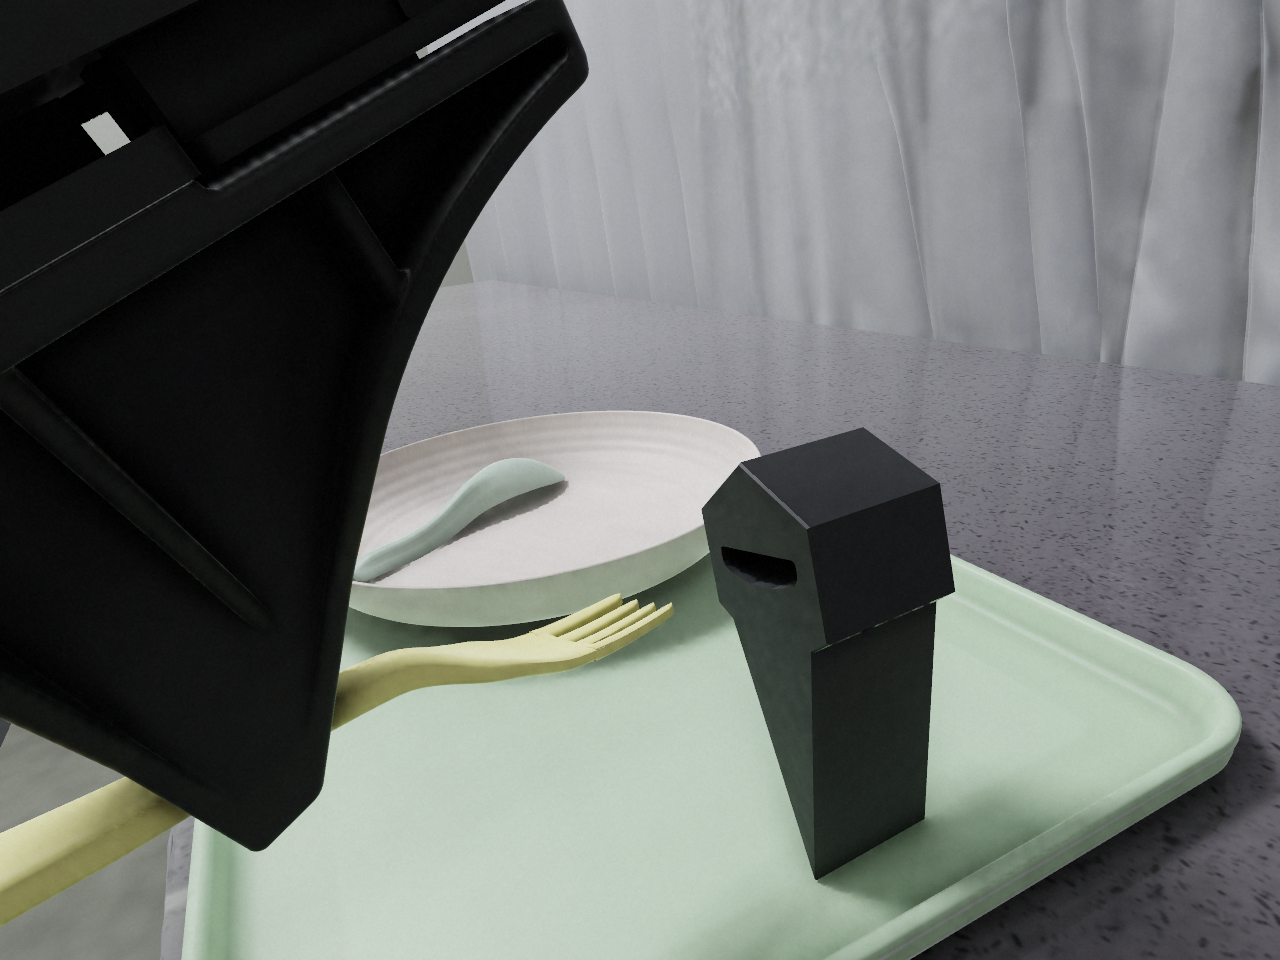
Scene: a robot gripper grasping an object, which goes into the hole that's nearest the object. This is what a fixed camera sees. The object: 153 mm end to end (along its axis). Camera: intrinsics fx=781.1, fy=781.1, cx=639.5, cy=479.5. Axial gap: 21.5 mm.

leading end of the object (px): (646, 604)
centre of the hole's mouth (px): (757, 569)
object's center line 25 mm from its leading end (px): (554, 654)
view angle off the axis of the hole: 60°
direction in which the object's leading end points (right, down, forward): [0.75, -0.31, 0.59]
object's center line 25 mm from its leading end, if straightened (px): (540, 642)
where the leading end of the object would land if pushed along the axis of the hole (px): (727, 575)
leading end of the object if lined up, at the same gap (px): (671, 600)
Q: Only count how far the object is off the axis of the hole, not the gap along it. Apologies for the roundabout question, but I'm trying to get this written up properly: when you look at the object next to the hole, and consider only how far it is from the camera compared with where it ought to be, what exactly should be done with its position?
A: Move it closer to the camera
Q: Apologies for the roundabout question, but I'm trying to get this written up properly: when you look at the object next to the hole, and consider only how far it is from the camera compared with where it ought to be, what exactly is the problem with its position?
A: It's too far from the camera
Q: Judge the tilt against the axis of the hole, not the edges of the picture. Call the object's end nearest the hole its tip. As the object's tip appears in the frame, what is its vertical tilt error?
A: Tip tilted up
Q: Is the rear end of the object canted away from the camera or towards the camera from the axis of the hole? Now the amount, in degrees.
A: 12° towards
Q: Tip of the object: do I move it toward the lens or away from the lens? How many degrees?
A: Toward the lens, 12°
